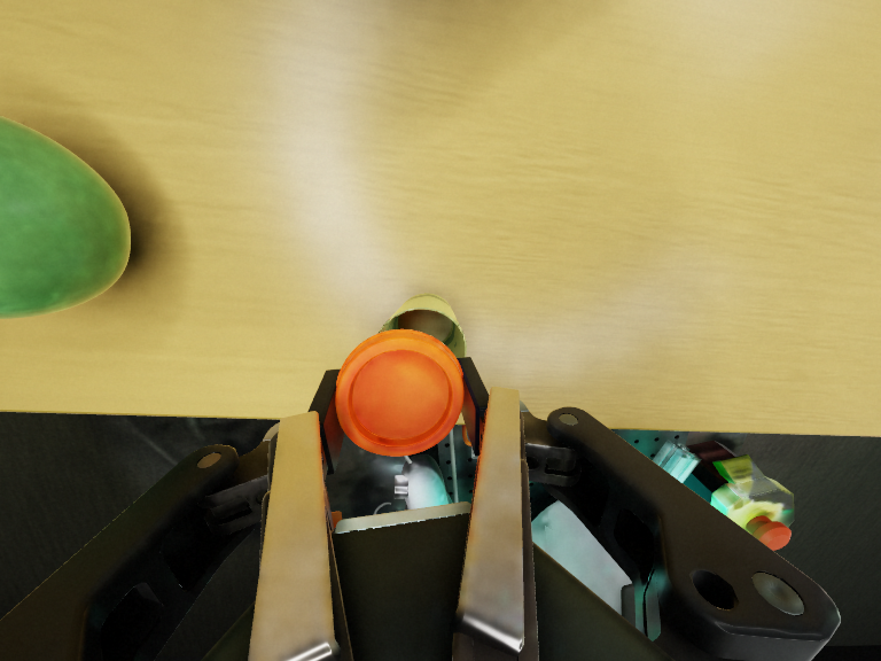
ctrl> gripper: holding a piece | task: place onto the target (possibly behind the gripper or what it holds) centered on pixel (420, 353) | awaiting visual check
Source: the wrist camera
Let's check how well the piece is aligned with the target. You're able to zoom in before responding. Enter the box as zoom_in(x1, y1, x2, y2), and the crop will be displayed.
zoom_in(290, 280, 530, 520)
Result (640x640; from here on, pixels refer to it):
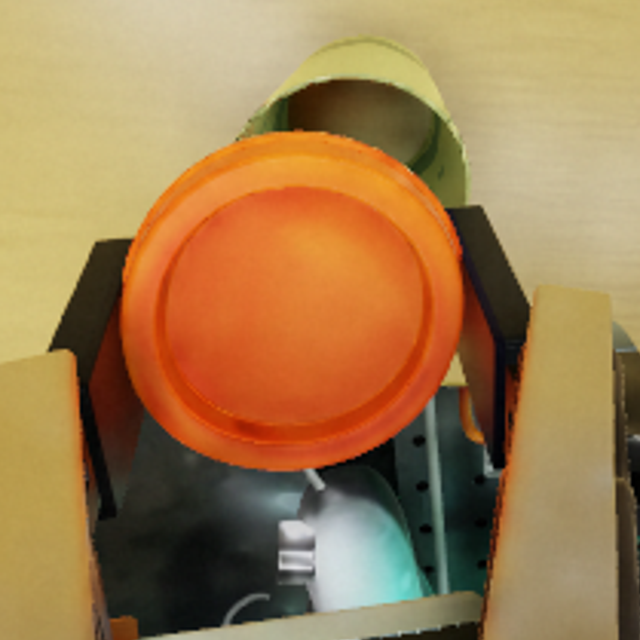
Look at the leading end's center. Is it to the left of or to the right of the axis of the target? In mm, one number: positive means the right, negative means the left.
-8.1
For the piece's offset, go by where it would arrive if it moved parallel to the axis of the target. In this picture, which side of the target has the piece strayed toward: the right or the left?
It has strayed toward the left.
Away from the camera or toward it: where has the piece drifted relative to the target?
Away from it
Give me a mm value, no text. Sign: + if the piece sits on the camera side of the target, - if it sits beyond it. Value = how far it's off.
-5.7
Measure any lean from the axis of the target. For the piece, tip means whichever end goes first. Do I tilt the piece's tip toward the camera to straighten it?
Yes.
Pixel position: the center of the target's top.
(347, 196)
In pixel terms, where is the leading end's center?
(294, 297)
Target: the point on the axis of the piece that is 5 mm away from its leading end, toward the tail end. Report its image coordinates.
(293, 313)
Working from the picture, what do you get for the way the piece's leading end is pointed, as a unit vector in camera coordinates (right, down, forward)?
[-0.10, -0.26, 0.96]
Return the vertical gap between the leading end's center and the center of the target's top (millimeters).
23.9
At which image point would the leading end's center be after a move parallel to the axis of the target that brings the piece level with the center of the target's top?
(301, 223)
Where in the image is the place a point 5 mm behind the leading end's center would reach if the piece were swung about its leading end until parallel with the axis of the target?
(293, 316)
